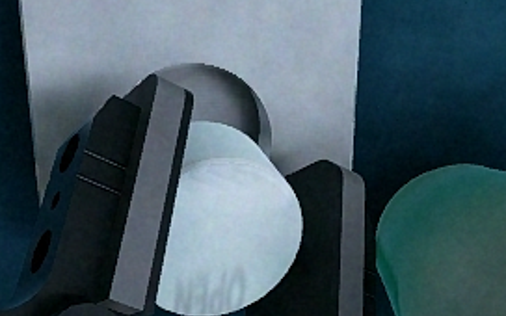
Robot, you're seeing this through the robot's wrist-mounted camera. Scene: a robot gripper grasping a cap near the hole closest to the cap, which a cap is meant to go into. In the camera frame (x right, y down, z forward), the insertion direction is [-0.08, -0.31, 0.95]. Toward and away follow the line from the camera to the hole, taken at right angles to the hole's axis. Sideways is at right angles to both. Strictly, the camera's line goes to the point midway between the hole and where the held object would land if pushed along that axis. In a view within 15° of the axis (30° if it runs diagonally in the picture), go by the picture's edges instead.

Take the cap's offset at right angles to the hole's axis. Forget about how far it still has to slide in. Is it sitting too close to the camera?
No
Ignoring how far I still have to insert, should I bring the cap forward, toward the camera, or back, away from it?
I should bring it forward.
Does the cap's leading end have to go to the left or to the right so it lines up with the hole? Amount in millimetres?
Right, 3.1 mm
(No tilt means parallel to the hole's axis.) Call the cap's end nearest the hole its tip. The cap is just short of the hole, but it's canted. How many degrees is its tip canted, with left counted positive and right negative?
+4°
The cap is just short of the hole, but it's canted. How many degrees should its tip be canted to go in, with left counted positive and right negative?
-4°
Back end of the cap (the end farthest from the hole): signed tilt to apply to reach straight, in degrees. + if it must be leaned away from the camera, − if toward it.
-8°
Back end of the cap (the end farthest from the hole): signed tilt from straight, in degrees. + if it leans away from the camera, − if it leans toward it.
8°
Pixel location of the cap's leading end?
(192,197)
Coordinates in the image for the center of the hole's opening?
(189,146)
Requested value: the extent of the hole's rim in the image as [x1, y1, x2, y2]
[105, 63, 271, 222]
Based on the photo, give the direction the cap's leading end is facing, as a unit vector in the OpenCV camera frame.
[-0.20, -0.39, 0.90]
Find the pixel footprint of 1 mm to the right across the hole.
5.0
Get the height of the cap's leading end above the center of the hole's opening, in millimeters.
12.2 mm
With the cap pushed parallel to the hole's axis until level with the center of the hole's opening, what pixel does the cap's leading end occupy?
(184,174)
